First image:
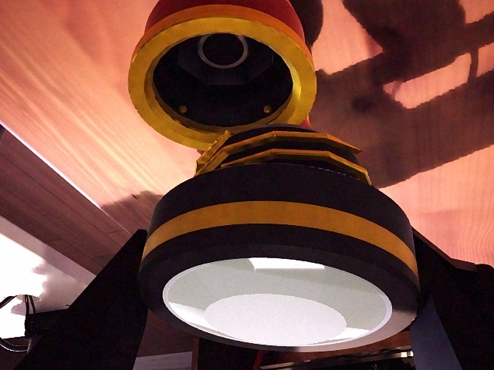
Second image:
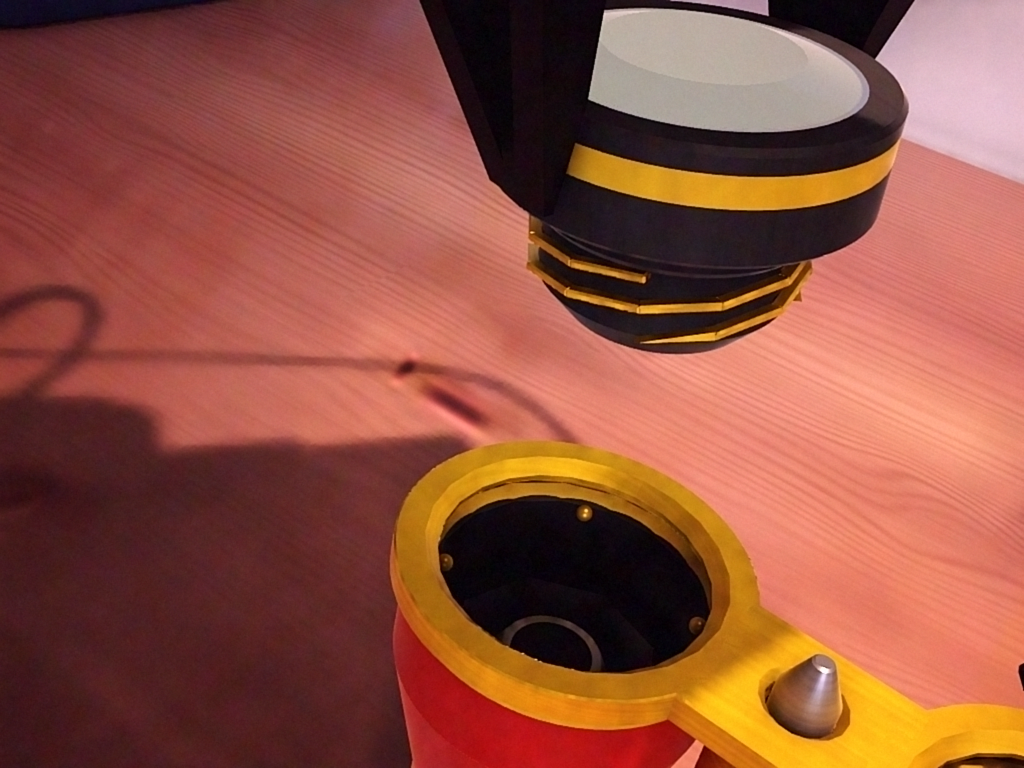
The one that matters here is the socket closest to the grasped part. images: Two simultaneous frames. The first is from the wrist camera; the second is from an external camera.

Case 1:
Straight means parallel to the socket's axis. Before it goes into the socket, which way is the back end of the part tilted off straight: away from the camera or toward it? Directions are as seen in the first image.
The back end is tilted 2° toward the camera.
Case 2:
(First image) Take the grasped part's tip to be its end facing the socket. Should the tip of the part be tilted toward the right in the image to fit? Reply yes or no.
no
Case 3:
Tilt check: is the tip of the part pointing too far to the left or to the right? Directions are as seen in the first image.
right
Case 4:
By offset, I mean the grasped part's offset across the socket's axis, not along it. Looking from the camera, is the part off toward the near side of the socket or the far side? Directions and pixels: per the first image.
Near side
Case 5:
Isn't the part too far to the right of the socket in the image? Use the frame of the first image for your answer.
Yes
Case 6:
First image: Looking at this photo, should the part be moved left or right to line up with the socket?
It should be moved left.
